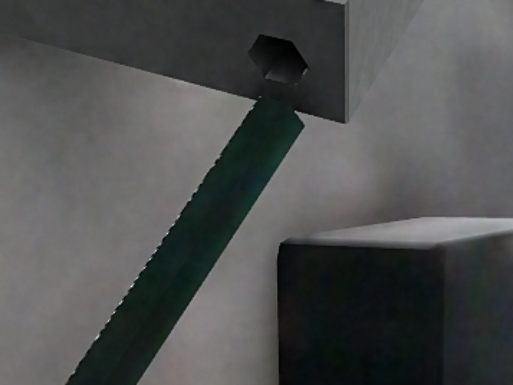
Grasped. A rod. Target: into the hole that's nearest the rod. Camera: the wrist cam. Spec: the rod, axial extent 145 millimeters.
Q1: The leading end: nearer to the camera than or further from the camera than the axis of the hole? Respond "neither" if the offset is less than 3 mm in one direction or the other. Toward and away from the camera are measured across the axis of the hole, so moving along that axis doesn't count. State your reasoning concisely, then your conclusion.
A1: Leading end at (277, 117), hole at (277, 60)
Gap along the axis ≈ 2.9 mm
Pushed straight in, it lands at (287, 101)
Its miss has a component of 29.4 px further from the camera
Scale that way ≈ 4.99 px/mm
Offset = 29.4 / 4.99 = 5.9 mm
So: Further
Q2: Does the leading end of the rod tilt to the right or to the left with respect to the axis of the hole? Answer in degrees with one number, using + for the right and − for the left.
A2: 0
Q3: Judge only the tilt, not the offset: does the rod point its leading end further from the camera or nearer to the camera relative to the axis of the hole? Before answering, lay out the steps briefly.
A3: Leading end at (277, 117)
30 mm back along its center line: (158, 297)
If it were straight, that would be at (162, 293)
The difference has a component of 5.6 px further from the camera
At about 3.07 px/mm, that's 5.6 / 3.07 = 1.8 mm
Its back end leans asin(1.8 / 30) = 3° that way, so its leading end points nearer to the camera
So: Nearer
